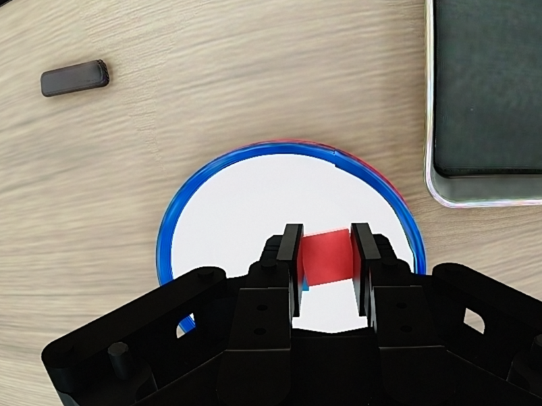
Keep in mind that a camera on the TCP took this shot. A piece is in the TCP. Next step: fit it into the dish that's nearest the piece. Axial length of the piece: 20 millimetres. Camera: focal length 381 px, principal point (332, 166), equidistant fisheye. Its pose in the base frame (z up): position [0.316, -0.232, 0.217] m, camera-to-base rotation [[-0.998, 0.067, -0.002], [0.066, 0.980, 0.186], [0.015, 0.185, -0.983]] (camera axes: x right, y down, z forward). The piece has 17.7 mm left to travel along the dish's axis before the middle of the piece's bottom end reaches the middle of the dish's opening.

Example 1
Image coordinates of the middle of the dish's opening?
(287, 283)

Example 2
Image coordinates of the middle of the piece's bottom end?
(327, 252)

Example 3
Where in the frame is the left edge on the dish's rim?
(159, 262)

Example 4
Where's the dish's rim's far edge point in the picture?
(278, 381)

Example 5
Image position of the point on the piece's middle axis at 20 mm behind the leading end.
(327, 258)

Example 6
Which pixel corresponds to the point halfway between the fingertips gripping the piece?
(327, 252)

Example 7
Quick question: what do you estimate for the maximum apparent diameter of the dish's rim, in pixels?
265 px

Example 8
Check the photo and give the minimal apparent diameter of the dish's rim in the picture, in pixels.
232 px

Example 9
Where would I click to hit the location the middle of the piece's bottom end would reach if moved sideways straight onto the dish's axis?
(283, 300)

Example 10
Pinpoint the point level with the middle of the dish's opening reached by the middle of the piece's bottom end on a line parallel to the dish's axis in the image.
(327, 238)

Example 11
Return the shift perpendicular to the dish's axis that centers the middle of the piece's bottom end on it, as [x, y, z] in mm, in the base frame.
[22.3, 23.7, 0.0]

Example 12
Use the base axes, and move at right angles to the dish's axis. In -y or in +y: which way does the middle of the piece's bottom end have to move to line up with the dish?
+y

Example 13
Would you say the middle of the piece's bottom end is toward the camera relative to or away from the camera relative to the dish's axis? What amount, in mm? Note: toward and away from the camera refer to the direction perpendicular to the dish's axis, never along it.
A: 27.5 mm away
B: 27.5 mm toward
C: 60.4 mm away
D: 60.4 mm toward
B

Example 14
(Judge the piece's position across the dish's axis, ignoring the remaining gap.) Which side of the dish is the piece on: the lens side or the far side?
the lens side

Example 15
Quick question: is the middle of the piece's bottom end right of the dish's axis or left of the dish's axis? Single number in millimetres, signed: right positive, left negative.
+17.4

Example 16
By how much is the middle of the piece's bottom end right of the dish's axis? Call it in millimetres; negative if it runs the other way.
+17.4

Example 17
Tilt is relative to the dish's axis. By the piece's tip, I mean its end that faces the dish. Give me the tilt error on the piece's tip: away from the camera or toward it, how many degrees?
Away from the camera, 17°

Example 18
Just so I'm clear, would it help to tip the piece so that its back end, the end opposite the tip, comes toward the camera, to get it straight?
No

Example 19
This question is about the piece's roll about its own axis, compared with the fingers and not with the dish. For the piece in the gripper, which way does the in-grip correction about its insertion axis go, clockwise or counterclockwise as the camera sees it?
clockwise

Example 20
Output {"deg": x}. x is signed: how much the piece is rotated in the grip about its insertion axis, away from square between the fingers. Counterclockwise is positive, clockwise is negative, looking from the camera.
{"deg": 10}

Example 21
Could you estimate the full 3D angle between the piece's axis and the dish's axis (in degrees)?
18 degrees
